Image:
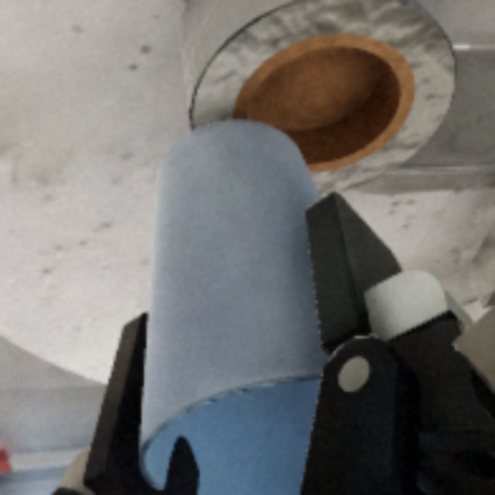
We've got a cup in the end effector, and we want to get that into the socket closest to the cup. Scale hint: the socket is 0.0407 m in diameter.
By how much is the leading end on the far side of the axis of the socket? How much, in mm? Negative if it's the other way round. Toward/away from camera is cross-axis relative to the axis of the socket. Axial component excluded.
+3.1
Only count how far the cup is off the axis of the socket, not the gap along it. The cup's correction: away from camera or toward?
Toward the camera.
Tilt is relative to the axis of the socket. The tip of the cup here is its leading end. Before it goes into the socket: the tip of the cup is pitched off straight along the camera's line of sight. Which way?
Away from the lens
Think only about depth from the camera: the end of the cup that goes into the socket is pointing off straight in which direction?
Away from the camera
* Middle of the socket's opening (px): [323, 109]
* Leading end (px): [229, 173]
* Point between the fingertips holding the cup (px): [259, 286]
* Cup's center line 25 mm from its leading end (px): [244, 253]
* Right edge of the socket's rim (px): [400, 88]
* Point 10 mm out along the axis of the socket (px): [334, 136]
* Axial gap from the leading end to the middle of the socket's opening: 10.4 mm
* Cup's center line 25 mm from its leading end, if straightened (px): [244, 255]
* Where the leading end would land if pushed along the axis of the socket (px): [224, 145]
